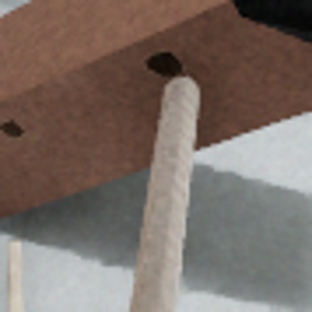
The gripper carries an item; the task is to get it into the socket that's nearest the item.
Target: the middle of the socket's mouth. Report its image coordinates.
[164, 65]
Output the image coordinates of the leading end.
[182, 90]
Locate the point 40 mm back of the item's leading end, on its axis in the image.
[161, 253]
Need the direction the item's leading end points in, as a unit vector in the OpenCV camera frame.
[0.03, -0.60, 0.80]
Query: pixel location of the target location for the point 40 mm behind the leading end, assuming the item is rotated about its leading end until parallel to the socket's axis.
[139, 269]
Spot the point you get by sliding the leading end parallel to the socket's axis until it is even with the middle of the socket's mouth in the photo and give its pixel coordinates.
[185, 77]
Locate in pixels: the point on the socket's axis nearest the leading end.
[160, 78]
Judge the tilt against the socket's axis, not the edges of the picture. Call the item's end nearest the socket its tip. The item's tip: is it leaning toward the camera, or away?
away
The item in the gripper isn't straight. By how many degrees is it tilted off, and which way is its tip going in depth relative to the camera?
8°, tip away from the camera
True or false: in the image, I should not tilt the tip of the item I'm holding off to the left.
True
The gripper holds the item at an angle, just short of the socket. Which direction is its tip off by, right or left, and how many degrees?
Left, 4 degrees
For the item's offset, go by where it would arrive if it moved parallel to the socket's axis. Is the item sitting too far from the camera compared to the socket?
Yes
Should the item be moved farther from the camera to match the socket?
No
